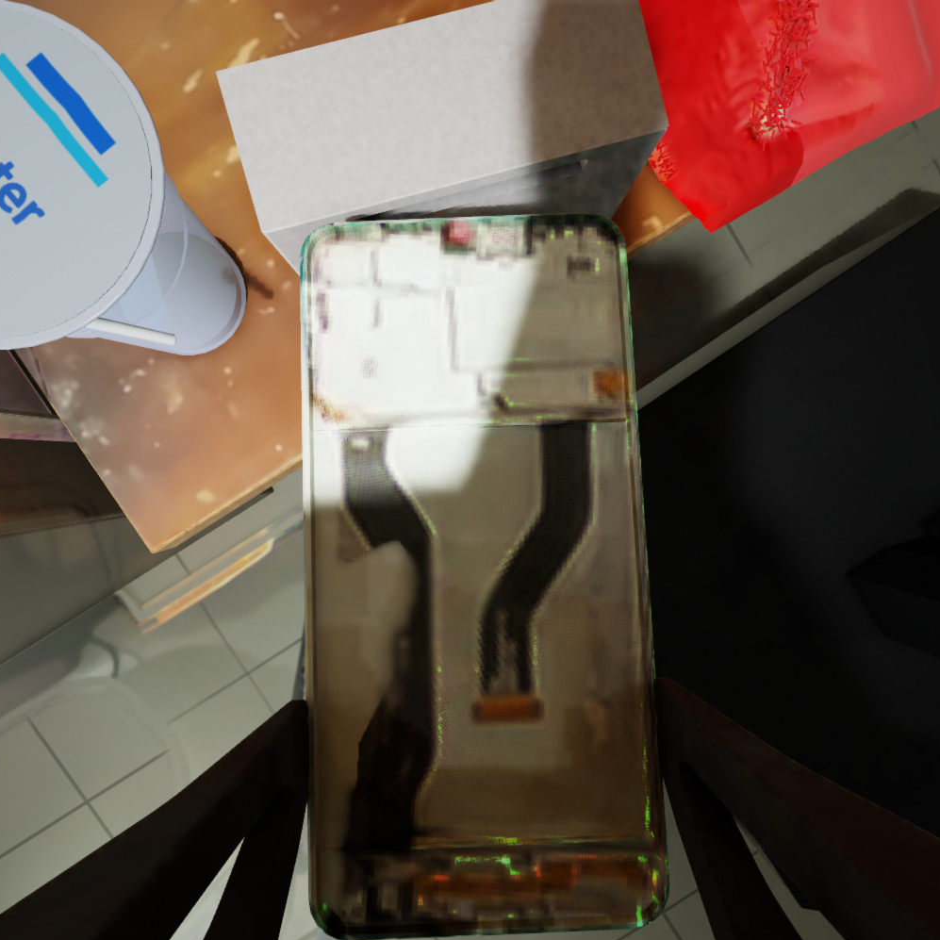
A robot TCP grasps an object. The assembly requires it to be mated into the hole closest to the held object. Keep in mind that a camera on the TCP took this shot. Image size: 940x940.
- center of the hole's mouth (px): (454, 200)
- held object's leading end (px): (461, 222)
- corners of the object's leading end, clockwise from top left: (314, 220), (607, 209), (601, 223), (321, 234)
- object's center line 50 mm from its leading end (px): (471, 444)
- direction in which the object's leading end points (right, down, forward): [-0.04, -1.00, 0.08]
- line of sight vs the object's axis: 58 deg
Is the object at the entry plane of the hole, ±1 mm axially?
no
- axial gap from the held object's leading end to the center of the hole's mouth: 16 mm
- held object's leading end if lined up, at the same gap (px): (469, 258)
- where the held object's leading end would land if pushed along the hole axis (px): (443, 151)
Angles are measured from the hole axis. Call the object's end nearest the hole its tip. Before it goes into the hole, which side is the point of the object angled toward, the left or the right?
It's angled toward the right.
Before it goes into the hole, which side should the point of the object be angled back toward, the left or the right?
It should be angled back toward the left.
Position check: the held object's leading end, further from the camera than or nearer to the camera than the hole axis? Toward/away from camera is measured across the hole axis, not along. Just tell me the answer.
nearer
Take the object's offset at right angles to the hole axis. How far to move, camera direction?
22 mm away from the camera.
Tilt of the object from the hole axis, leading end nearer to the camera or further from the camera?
further
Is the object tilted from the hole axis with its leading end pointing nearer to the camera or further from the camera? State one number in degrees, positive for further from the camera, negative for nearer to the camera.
9
